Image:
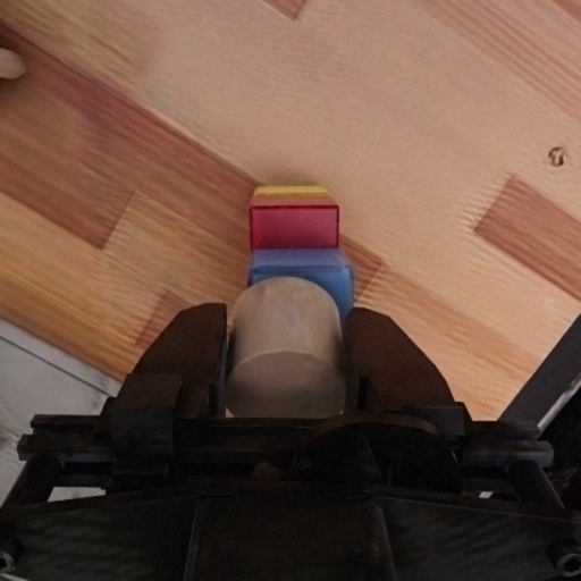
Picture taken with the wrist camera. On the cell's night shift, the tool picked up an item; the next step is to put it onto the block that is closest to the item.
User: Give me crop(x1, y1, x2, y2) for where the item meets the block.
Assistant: crop(170, 170, 440, 440)
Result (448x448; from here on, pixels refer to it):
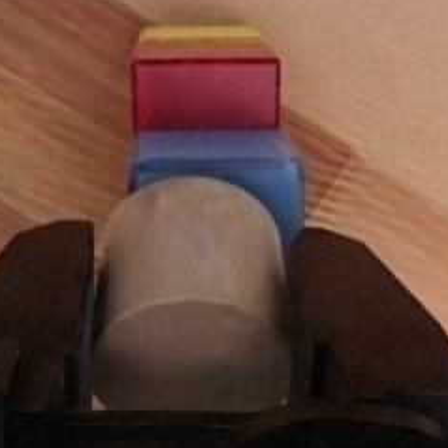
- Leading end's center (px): [191, 247]
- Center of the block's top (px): [216, 244]
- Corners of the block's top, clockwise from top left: [126, 162], [306, 160], [302, 322], [130, 325]
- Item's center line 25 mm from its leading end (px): [190, 356]
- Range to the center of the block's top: 16.8 cm
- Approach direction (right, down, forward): [-0.03, -0.26, 0.97]
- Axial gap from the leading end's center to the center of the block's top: 6.1 mm
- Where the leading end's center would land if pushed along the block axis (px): [190, 236]
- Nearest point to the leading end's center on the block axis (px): [218, 255]
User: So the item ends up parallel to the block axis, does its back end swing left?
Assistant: No
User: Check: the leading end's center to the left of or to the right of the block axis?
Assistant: Left
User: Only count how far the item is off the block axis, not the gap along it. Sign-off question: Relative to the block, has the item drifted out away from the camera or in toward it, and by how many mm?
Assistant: In toward the camera, 2.0 mm
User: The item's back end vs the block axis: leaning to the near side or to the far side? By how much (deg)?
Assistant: Far side, 21°
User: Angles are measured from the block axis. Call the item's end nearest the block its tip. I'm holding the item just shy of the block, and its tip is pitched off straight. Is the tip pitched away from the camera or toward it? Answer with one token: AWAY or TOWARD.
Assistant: TOWARD
